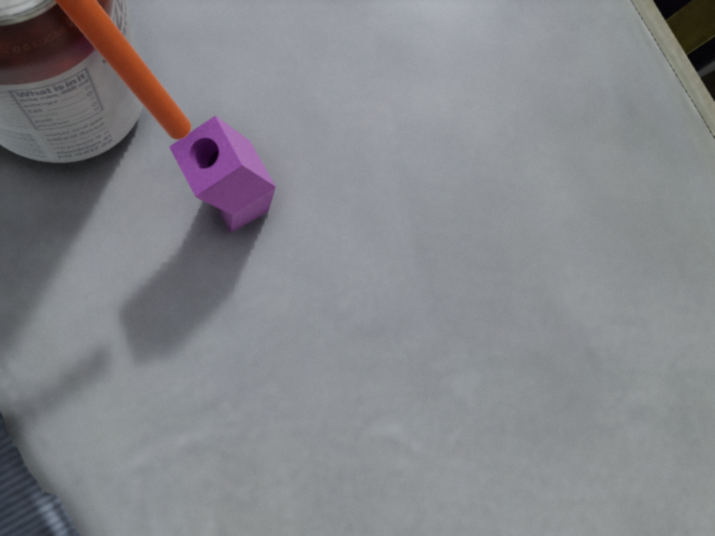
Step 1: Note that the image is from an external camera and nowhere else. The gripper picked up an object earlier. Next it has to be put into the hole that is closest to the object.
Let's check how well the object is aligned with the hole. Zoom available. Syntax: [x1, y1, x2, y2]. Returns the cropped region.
[120, 80, 230, 190]
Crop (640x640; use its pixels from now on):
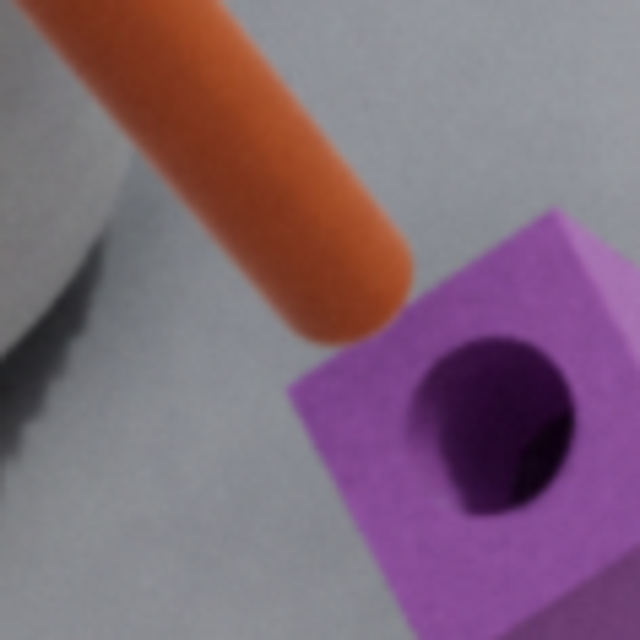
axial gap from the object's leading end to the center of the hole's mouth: 18 mm
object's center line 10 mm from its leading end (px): (269, 188)
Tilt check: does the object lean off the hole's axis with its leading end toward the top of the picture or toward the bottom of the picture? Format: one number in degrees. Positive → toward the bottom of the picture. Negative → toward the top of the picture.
13
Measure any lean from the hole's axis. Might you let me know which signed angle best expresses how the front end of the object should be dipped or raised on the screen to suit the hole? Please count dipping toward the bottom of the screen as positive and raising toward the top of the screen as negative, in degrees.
-13°
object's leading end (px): (347, 284)
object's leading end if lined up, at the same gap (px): (347, 340)
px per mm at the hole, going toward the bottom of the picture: 16.9
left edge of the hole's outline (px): (404, 432)
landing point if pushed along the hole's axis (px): (488, 374)
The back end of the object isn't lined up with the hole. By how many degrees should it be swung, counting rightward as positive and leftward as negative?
-2°
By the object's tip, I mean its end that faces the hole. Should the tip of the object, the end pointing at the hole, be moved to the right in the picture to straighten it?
Yes
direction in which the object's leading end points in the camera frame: [0.21, 0.35, 0.91]
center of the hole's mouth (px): (489, 426)
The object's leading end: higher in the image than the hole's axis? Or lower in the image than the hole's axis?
higher
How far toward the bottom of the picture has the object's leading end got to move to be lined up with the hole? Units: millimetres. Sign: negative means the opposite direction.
3
